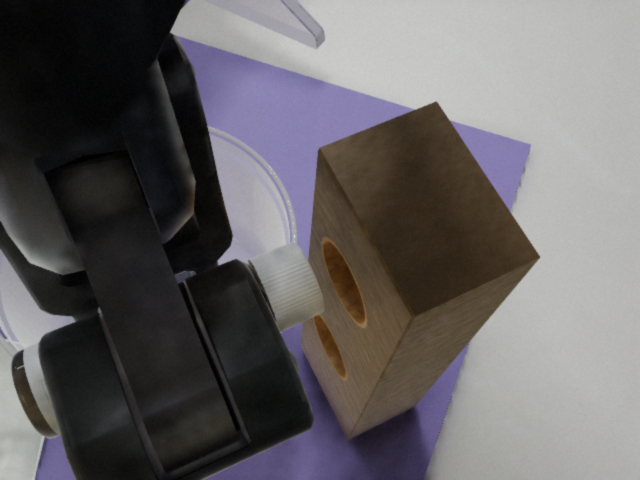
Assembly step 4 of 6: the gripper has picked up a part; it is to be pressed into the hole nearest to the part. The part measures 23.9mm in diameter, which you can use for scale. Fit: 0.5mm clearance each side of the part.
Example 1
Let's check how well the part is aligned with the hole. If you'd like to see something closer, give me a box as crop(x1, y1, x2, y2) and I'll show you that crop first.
crop(230, 200, 420, 390)
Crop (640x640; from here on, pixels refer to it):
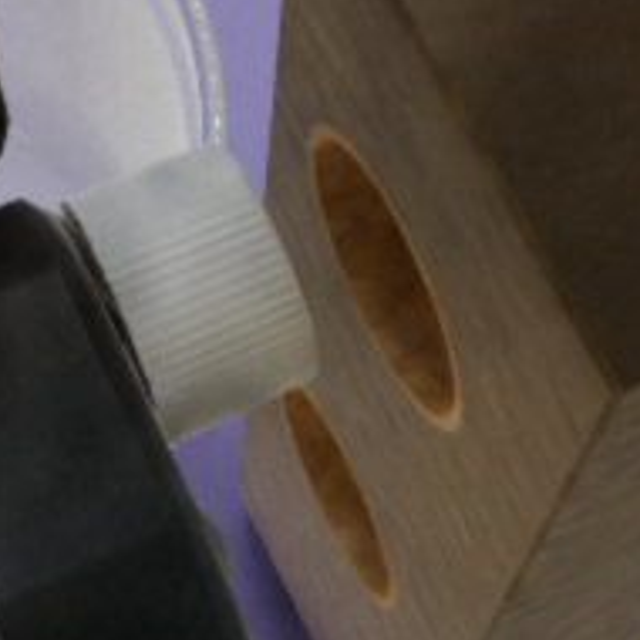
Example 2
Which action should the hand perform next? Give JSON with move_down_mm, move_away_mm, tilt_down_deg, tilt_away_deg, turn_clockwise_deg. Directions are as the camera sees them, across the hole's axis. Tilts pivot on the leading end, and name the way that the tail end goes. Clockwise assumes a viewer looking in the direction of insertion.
{"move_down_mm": 5.3, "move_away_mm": -1.1, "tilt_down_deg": 0, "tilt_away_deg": -2, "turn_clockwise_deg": 0}
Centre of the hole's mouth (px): (382, 277)
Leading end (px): (267, 257)
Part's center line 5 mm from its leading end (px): (211, 281)
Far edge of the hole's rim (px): (350, 289)
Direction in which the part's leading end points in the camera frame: [0.90, -0.38, 0.19]
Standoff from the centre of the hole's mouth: 7.8 mm
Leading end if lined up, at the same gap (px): (296, 316)
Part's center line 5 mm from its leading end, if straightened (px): (211, 282)
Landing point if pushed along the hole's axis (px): (352, 219)
